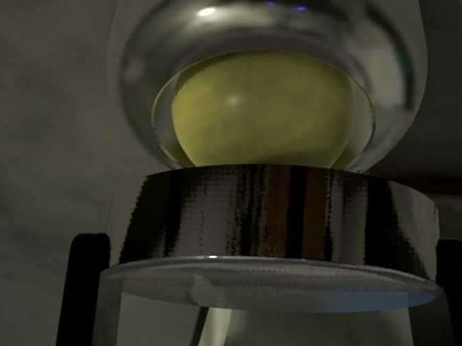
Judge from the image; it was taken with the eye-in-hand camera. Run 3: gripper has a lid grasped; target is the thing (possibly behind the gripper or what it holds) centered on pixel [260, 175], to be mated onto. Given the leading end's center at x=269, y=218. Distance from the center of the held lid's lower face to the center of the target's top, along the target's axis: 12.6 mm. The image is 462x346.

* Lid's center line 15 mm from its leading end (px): x=267, y=294
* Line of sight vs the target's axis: 56.0 degrees
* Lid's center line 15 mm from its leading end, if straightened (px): x=267, y=288
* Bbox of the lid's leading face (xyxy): [108, 163, 437, 250]

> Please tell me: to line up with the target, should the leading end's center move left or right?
Left

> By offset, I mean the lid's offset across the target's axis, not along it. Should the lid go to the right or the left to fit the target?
It should go to the left.

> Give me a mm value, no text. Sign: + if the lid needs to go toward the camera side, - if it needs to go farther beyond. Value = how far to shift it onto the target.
-4
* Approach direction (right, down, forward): [0.06, -0.83, 0.56]

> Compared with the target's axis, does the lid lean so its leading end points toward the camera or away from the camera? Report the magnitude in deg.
Toward, 15.2 degrees

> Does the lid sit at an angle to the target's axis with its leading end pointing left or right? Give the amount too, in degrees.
Right, 0.2 degrees
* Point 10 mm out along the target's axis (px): x=259, y=215
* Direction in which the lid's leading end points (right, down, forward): [0.05, -0.95, 0.32]
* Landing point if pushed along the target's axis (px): x=270, y=166
